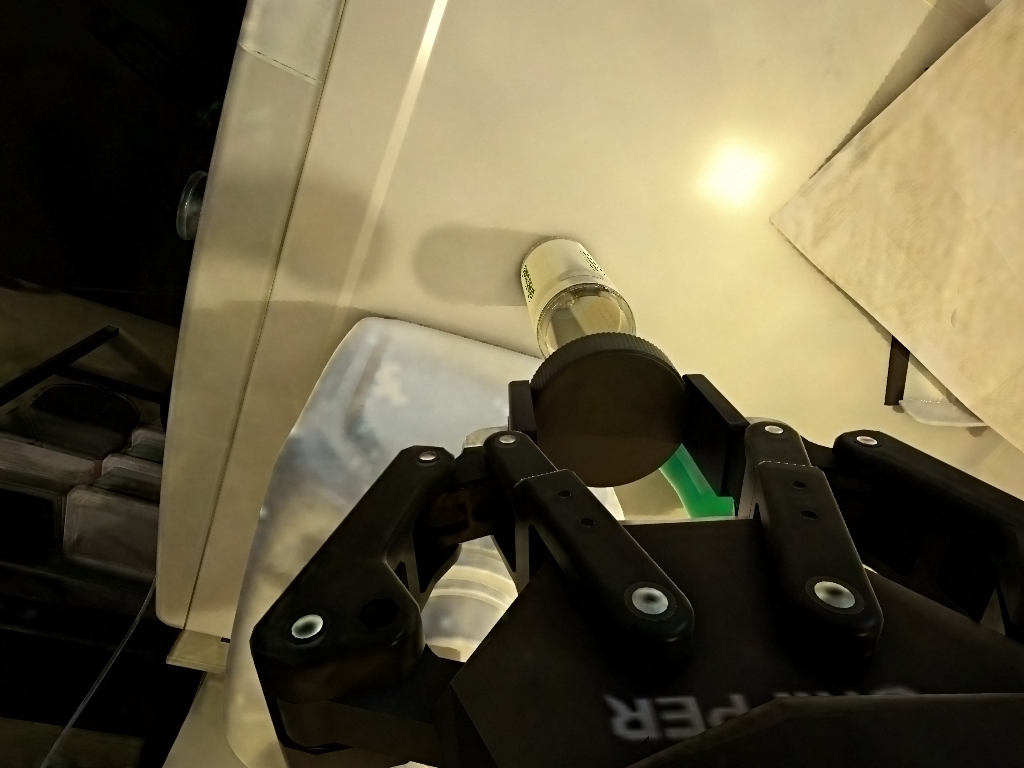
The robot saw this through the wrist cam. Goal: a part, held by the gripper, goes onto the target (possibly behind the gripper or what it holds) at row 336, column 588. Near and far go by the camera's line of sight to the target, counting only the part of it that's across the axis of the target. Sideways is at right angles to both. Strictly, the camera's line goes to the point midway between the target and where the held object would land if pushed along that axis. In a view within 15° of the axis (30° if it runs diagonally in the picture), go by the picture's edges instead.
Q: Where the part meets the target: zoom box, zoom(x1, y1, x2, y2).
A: zoom(410, 210, 710, 510)
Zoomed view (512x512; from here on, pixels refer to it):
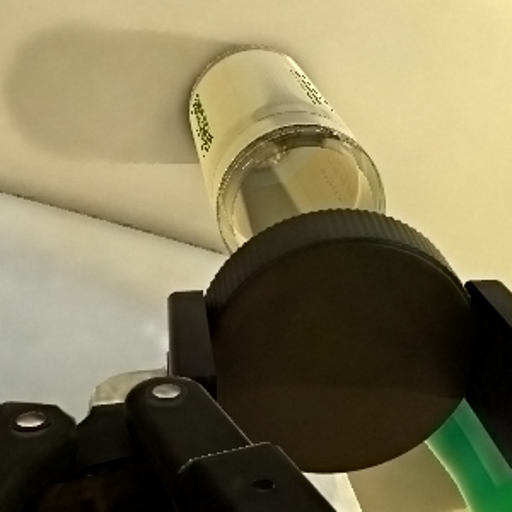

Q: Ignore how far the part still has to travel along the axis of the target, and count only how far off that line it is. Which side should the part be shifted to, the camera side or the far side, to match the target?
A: The far side, 10.2 mm.

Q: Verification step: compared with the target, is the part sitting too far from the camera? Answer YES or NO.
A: NO

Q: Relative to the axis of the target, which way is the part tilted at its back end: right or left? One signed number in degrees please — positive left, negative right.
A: 1

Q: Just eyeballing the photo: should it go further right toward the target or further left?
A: It should go further right.

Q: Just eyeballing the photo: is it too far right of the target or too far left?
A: It's too far left.
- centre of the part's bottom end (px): [327, 330]
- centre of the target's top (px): [303, 215]
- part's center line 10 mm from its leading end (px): [338, 357]
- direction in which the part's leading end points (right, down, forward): [-0.05, -0.47, 0.88]
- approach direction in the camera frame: [-0.06, -0.46, 0.88]
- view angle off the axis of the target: 25°
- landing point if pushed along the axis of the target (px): [269, 193]
